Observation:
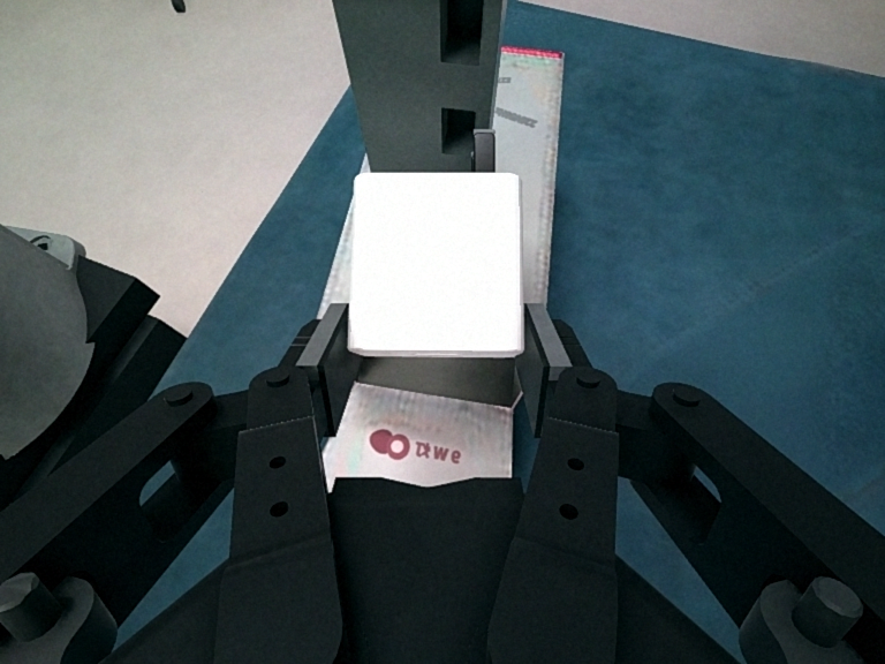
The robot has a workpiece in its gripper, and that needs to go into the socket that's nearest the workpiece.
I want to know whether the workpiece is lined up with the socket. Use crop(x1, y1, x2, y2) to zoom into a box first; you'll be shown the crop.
crop(340, 100, 590, 350)
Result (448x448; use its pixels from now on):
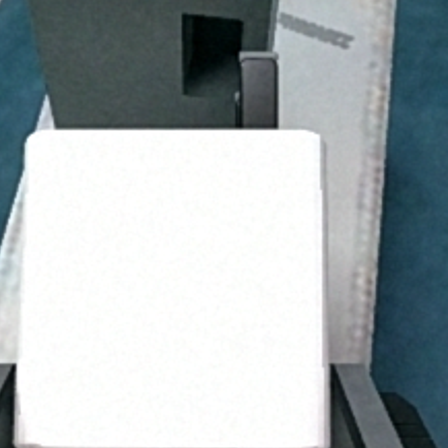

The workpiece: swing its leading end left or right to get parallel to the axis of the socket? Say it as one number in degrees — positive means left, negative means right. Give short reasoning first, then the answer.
Leading end at (255, 73)
50 mm back along its center line: (256, 346)
If it were straight, that would be at (212, 312)
The difference has a component of 54.1 px right
At about 6.11 px/mm, that's 54.1 / 6.11 = 8.9 mm
Its back end leans asin(8.9 / 50) = 10° that way, so its leading end points left
Answer: -10

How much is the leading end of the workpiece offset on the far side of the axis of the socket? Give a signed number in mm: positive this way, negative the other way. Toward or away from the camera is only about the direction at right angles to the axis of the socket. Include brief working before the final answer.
Leading end at (255, 73), socket at (211, 60)
Gap along the axis ≈ 3.3 mm
Pushed straight in, it lands at (258, 60)
Its miss has a component of 9.5 px toward the camera
Scale that way ≈ 4.42 px/mm
Offset = 9.5 / 4.42 = 2.1 mm
Answer: -2.1

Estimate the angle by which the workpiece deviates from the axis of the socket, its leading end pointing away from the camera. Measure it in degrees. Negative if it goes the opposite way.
-15
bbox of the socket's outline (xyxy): [181, 12, 243, 102]
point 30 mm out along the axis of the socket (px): (183, 190)
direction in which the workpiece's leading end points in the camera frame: [0.01, -0.99, 0.12]
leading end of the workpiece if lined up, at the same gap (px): (208, 73)
